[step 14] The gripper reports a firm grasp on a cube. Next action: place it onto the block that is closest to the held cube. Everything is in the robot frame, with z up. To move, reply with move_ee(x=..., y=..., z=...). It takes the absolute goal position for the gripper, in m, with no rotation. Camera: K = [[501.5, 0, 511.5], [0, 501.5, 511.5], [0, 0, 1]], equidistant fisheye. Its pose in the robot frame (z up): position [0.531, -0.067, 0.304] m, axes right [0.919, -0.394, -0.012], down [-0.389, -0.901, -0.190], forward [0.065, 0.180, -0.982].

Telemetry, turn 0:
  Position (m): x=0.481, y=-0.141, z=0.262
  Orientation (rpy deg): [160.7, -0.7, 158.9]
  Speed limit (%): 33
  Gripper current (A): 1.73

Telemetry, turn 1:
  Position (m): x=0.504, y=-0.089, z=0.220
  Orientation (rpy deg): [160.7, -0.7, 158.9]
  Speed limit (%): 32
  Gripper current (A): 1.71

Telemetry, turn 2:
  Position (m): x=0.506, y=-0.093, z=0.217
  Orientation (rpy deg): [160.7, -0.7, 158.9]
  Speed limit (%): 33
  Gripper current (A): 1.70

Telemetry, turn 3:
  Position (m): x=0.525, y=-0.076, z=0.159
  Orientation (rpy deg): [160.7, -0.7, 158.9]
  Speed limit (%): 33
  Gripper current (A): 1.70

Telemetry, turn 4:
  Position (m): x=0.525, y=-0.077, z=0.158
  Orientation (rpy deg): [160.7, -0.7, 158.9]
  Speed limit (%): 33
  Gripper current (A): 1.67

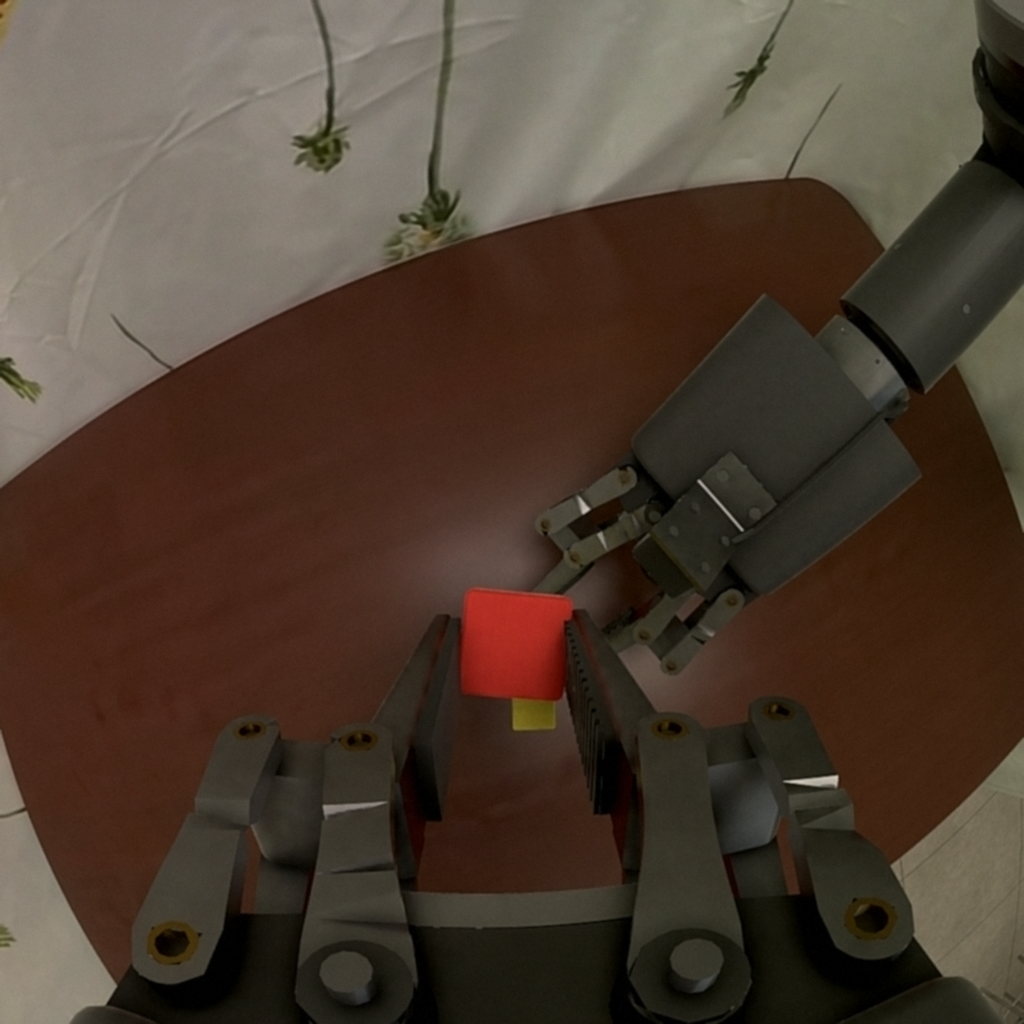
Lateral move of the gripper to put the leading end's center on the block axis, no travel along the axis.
move_ee(x=0.524, y=-0.093, z=0.158)
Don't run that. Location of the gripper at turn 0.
x=0.481, y=-0.141, z=0.262
